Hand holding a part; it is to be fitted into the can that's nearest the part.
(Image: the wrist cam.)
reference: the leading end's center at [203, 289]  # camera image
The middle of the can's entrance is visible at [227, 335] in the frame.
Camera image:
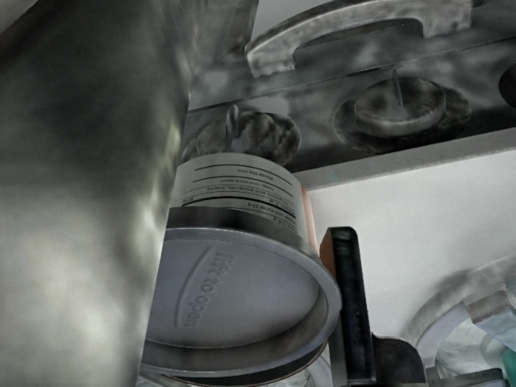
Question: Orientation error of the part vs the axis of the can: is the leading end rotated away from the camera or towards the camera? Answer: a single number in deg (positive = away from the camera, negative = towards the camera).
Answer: -5

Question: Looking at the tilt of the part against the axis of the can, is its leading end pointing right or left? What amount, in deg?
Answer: 1° left

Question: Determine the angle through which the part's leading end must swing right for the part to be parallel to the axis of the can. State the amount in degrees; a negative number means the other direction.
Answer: 1

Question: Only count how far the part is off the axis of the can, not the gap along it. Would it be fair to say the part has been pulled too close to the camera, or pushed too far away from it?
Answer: pulled

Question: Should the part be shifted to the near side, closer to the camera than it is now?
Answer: No
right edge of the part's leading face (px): [323, 292]
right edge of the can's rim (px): [324, 339]
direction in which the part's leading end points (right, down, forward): [-0.03, -0.71, 0.70]
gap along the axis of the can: 10 mm
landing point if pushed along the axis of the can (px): [206, 258]
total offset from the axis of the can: 36 mm
